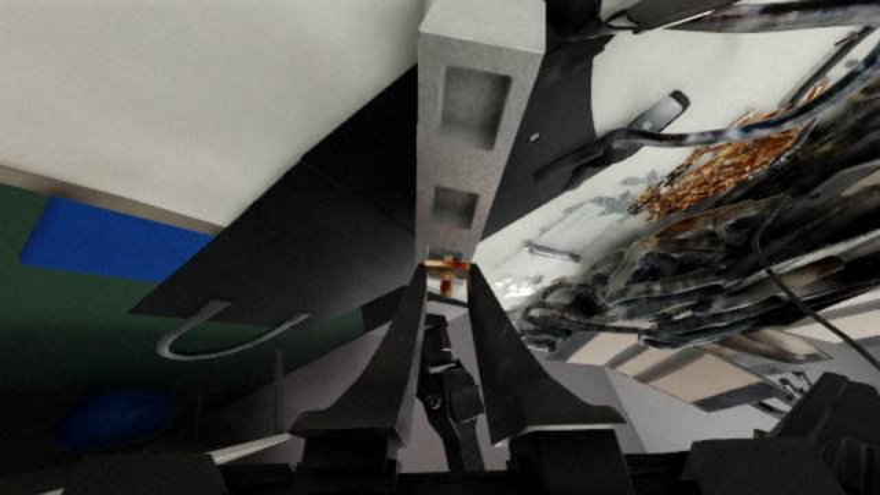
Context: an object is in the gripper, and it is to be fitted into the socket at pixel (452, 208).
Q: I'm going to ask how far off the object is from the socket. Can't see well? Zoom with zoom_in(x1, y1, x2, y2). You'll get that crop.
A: zoom_in(370, 150, 560, 340)
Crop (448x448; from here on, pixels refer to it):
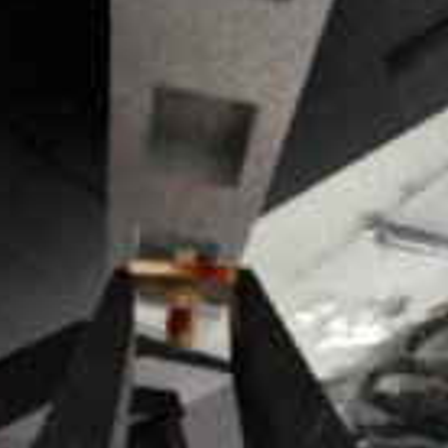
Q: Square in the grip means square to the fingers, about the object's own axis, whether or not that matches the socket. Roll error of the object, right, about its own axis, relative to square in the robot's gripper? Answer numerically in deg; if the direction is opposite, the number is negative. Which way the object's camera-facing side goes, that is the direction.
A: -5
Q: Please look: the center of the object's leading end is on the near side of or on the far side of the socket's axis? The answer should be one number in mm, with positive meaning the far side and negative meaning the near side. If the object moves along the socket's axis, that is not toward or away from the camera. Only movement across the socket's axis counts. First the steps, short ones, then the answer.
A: Leading end at (185, 252), socket at (194, 139)
Gap along the axis ≈ 14.7 mm
Pushed straight in, it lands at (198, 195)
Its miss has a component of 53.5 px to the far side
Scale that way ≈ 3.01 px/mm
Offset = 53.5 / 3.01 = 17.8 mm
Answer: 17.8
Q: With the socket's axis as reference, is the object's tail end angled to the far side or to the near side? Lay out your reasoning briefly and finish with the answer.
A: If it were straight, the object would be seen about 59° from end-on
It's seen about 74° from end-on
Its tail end leans 74 - 59 = 15° to the far side, so its leading end points to the near side
Answer: far side
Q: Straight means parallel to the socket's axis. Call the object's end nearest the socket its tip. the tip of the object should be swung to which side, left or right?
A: right
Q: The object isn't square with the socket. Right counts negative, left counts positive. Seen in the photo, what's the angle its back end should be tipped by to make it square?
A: 8°
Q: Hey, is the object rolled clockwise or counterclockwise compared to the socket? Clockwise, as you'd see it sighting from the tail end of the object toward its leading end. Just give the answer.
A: counterclockwise
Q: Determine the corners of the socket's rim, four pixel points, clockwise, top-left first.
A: (145, 80), (261, 104), (236, 189), (138, 168)
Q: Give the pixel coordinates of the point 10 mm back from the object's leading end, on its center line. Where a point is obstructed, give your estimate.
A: (182, 300)
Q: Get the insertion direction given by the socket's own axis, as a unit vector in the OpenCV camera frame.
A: [0.20, -0.82, 0.53]
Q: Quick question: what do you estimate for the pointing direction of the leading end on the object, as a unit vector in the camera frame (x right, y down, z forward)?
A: [0.08, -0.95, 0.30]
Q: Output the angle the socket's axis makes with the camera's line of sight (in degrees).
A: 50
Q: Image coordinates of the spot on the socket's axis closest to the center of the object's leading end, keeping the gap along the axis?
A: (180, 200)
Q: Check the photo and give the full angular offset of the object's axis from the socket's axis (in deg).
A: 17
